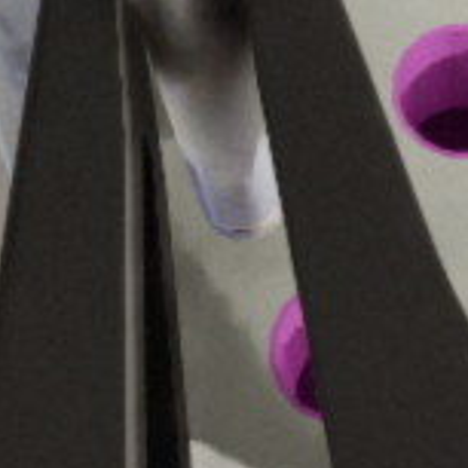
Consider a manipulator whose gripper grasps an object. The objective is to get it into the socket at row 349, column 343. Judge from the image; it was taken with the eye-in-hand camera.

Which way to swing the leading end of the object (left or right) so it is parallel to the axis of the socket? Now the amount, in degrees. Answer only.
Right, 1°

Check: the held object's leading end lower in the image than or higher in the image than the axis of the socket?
Higher

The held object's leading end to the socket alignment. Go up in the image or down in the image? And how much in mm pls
Down, 11 mm
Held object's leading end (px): (244, 198)
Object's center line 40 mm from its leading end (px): (201, 37)
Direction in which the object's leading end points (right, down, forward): [0.06, 0.41, 0.91]

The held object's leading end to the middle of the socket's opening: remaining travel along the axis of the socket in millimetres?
Hard to tell when looking along the axis: roughly 0 to 14 mm. A look from the side would settle it.
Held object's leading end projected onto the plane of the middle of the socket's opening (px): (254, 228)
